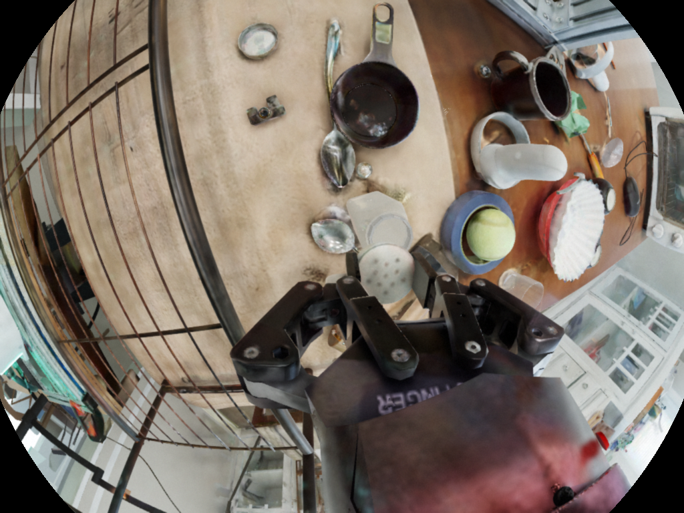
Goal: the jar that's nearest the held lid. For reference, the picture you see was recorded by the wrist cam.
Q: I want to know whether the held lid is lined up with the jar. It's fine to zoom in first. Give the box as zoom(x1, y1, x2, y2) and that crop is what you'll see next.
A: zoom(320, 180, 470, 330)
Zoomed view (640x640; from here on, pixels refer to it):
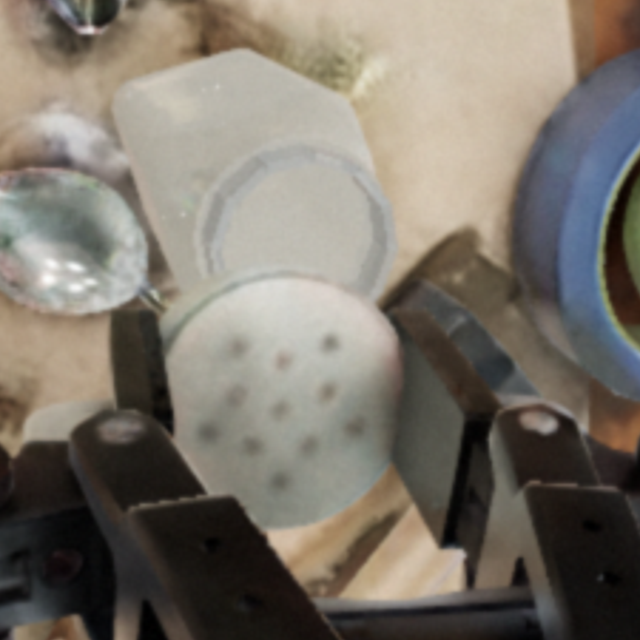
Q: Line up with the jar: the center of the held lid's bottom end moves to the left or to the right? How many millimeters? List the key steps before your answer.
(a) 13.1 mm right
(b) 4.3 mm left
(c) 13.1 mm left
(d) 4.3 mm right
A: Leading end at (262, 383), jar at (306, 249)
Gap along the axis ≈ 23.7 mm
Pushed straight on, it lands at (232, 330)
Its miss has a component of 69.7 px to the left
Scale that way ≈ 5.34 px/mm
Offset = 69.7 / 5.34 = 13.1 mm
=> a
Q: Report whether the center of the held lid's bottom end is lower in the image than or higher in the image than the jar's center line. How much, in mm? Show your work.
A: Leading end at (262, 383), jar at (306, 249)
Gap along the axis ≈ 23.7 mm
Pushed straight on, it lands at (232, 330)
Its miss has a component of 79.6 px toward the bottom of the picture
Scale that way ≈ 5.22 px/mm
Offset = 79.6 / 5.22 = 15.2 mm
=> Lower, 15.2 mm
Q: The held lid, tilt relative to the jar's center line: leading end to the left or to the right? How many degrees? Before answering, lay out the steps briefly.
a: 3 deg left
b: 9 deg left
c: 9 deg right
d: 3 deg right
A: Leading end at (262, 383)
10 mm back along its center line: (274, 397)
If it were straight, that would be at (277, 410)
The difference has a component of 3.3 px to the left
At about 6.27 px/mm, that's 3.3 / 6.27 = 0.5 mm
Its back end leans asin(0.5 / 10) = 3° that way, so its leading end points to the right
=> d
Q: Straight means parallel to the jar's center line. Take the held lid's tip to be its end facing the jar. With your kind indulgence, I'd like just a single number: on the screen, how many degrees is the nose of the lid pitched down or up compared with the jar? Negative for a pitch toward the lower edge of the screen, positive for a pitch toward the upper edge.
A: -12°
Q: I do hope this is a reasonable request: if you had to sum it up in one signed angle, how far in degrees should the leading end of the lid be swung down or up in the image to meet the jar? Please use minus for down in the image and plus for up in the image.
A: +12°
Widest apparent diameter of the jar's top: 194 px
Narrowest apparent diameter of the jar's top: 176 px
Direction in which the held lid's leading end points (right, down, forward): [-0.04, -0.16, 0.99]
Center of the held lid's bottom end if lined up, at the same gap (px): (346, 293)
